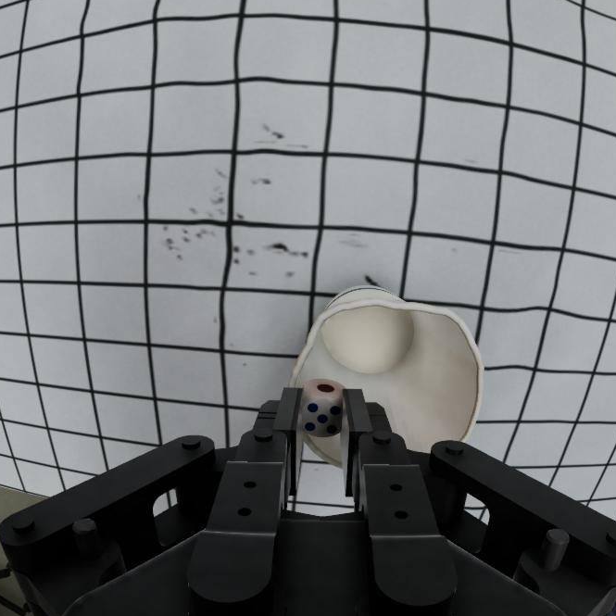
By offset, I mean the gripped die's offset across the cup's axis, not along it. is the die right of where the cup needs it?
no
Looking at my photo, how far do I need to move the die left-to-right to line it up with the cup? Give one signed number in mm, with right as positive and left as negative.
+26.4 mm
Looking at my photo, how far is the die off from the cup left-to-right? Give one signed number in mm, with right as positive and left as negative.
-26.4 mm
